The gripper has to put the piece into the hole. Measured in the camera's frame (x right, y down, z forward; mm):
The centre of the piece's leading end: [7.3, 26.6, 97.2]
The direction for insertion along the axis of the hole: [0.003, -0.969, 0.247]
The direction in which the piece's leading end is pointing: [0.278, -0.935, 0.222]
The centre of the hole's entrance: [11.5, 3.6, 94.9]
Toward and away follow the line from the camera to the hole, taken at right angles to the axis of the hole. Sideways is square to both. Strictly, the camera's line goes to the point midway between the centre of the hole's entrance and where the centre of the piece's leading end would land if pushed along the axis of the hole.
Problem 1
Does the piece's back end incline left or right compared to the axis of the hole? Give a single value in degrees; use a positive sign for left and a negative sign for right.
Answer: 16.0

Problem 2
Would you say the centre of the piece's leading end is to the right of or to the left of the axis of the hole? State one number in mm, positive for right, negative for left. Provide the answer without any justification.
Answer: -4.9

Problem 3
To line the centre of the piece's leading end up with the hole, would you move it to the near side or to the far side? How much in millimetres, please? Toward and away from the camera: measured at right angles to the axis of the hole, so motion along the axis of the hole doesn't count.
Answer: 7.5 mm to the near side
